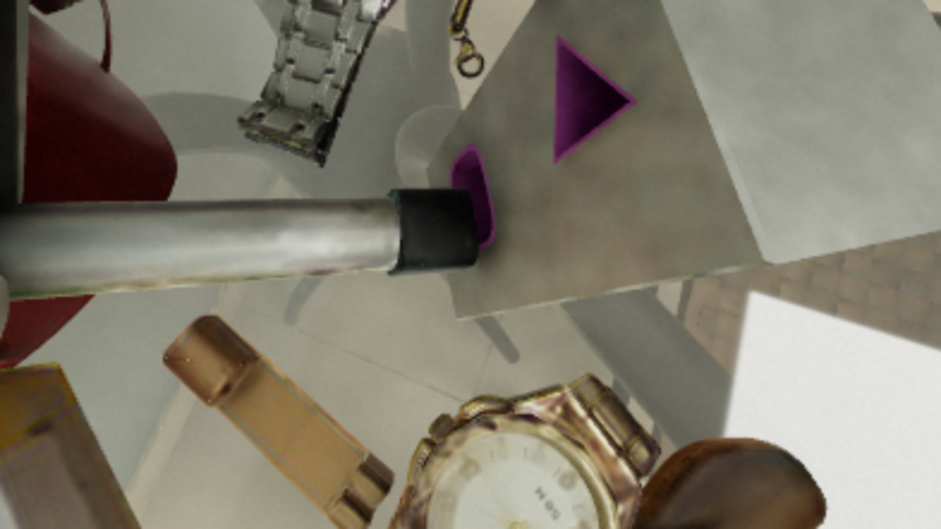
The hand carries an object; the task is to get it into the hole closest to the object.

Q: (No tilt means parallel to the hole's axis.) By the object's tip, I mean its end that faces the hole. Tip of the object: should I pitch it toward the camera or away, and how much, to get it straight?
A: Toward, 5.1°
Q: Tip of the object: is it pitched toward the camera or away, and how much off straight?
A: Away, 5.1°
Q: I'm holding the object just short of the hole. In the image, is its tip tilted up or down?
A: Down
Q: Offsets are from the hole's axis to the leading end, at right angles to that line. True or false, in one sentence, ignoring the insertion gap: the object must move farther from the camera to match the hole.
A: False, it must not move farther from the camera.
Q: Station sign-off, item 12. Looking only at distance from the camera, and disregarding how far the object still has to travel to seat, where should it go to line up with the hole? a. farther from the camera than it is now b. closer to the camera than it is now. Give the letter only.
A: b
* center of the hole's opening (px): (470, 200)
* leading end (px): (463, 229)
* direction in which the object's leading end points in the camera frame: [0.93, -0.02, 0.36]
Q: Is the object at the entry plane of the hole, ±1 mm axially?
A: yes
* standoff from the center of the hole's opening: 0.5 mm
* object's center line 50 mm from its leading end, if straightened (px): (161, 272)
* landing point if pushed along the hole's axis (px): (466, 229)
